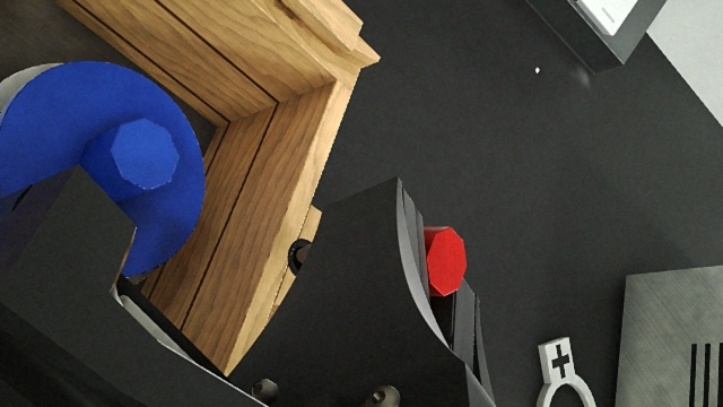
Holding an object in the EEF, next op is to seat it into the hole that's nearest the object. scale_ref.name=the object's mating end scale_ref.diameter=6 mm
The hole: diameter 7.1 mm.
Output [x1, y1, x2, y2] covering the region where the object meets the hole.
[210, 200, 330, 320]
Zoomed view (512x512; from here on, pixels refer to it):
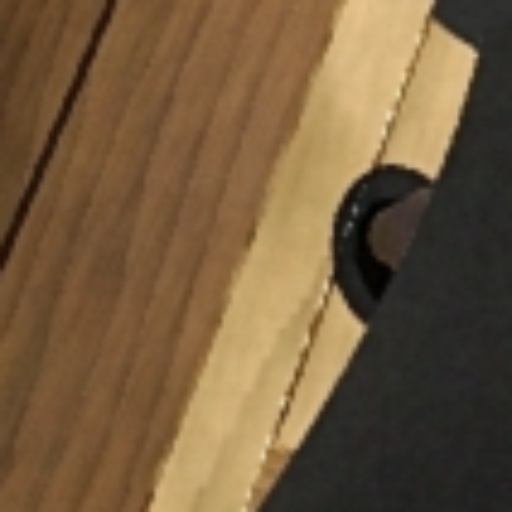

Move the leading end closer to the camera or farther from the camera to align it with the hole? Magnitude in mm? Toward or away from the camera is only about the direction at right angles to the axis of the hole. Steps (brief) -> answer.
Leading end at (384, 235), hole at (400, 253)
Gap along the axis ≈ 3.4 mm
Pushed straight in, it lands at (347, 242)
Its miss has a component of 50.2 px closer to the camera
Scale that way ≈ 12.56 px/mm
Offset = 50.2 / 12.56 = 4.0 mm
Answer: 4.0 mm farther

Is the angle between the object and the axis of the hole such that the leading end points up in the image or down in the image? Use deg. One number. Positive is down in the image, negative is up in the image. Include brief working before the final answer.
Leading end at (384, 235)
10 mm back along its center line: (504, 240)
If it were straight, that would be at (496, 215)
The difference has a component of 26.3 px down in the image
At about 17.4 px/mm, that's 26.3 / 17.4 = 1.5 mm
Its rear end leans asin(1.5 / 10) = 9° that way, so its leading end points up in the image
Answer: -9

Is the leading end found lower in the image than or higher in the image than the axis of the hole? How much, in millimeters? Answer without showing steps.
1.2 mm higher

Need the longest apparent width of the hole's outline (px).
118

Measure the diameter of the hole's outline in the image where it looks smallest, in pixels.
88

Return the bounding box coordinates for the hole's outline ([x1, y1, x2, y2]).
[354, 194, 445, 312]

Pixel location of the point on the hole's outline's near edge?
(355, 261)

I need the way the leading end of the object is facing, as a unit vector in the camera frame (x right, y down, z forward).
[-0.75, 0.01, 0.67]
